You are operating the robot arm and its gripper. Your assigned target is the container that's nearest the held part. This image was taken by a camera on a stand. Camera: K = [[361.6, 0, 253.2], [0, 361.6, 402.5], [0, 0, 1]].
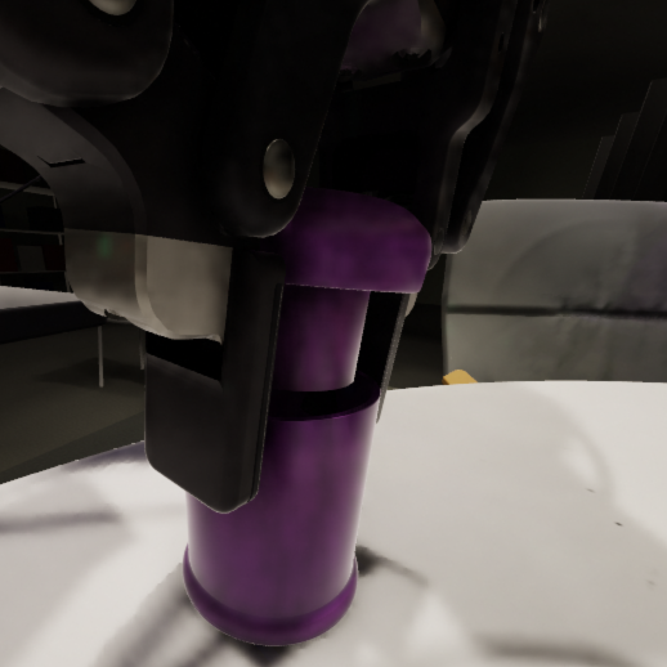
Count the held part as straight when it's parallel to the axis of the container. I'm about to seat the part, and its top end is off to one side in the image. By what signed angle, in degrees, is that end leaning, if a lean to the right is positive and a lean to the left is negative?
3°
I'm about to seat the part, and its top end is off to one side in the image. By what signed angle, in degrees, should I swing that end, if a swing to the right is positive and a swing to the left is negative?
-3°
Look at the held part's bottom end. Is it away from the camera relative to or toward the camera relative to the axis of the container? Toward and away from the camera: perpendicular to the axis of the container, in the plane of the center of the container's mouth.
toward
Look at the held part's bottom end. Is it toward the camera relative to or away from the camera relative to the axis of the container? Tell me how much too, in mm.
toward, 2 mm
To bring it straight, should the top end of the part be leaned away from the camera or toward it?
Lean it 2 degrees toward the camera.
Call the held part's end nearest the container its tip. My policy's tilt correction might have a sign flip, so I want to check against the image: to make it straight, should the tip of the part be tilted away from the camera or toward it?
The tip should be tilted away from the camera.
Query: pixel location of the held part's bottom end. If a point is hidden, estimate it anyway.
(282, 368)
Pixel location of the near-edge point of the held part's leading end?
(282, 389)
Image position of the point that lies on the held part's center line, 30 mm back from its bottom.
(301, 207)
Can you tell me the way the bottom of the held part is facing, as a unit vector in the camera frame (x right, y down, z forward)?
[-0.08, 0.93, 0.35]
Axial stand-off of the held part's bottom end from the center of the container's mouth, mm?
3 mm
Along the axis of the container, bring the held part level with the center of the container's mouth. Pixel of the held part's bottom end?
(282, 382)
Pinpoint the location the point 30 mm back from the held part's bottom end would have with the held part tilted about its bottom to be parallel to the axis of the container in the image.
(291, 205)
